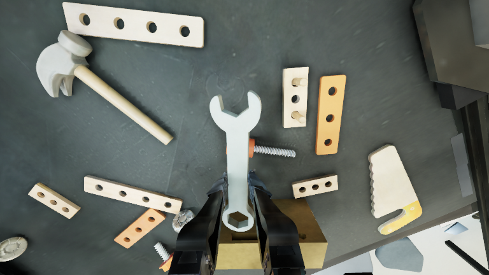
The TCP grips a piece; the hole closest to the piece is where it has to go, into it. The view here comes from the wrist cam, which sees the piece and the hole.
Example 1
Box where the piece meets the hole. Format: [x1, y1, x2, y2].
[140, 85, 330, 275]
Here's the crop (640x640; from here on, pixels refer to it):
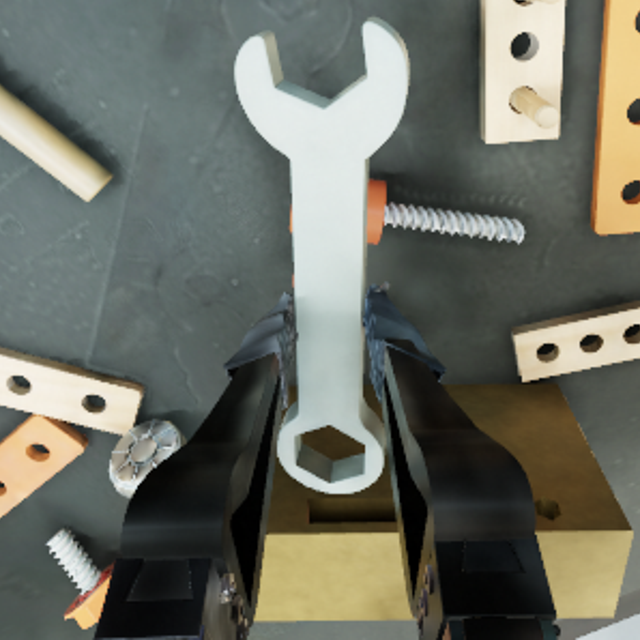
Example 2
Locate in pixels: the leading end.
(332, 481)
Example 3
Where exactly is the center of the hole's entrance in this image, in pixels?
(356, 510)
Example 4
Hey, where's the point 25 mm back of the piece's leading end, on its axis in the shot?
(331, 430)
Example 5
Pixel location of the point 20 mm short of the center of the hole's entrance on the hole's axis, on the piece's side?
(356, 470)
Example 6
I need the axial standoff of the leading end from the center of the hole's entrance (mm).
20.7 mm
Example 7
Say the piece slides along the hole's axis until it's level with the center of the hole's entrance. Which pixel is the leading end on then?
(332, 522)
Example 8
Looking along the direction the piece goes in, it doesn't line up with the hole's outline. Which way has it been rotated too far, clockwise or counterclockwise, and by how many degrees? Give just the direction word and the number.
clockwise 9
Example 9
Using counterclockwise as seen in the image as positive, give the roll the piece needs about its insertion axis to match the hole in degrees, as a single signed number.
9
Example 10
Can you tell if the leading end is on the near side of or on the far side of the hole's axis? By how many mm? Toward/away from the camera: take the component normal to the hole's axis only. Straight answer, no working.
near side, 5.1 mm
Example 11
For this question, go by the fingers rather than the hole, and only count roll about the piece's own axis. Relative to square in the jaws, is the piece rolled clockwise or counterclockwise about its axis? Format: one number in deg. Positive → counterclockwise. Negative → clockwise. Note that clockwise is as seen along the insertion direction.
-9
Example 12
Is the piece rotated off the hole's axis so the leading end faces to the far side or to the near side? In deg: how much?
far side, 3°
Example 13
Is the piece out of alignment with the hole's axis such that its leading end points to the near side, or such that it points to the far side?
far side
